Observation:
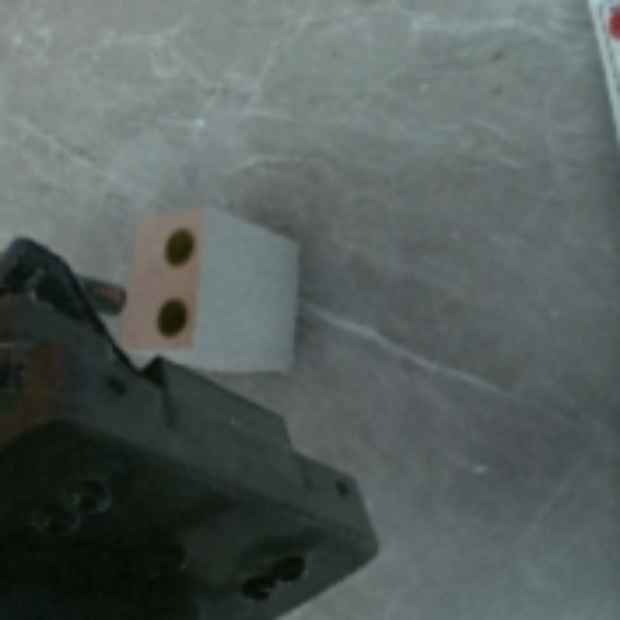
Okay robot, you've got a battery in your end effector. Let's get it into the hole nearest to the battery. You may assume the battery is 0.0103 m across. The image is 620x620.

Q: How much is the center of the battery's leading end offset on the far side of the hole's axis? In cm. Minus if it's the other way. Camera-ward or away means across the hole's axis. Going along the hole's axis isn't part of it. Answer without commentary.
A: 0.0
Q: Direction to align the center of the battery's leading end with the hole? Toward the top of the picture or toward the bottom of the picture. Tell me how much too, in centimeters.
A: 0.0 cm
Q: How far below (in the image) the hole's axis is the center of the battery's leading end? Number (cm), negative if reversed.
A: 0.0
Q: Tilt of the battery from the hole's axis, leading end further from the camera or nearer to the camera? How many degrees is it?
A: Unclear from this view: probably between 6 degrees nearer and 28 degrees further. I'd look again from closer, or from another side.
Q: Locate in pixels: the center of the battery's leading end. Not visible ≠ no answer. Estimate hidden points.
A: [114, 300]
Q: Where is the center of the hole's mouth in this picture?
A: [172, 317]
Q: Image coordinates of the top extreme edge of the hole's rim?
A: [177, 300]
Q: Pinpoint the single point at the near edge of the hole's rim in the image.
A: [185, 321]
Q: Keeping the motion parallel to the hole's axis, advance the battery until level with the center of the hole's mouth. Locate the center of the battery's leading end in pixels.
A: [171, 316]
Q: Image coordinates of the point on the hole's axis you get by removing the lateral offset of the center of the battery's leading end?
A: [114, 301]
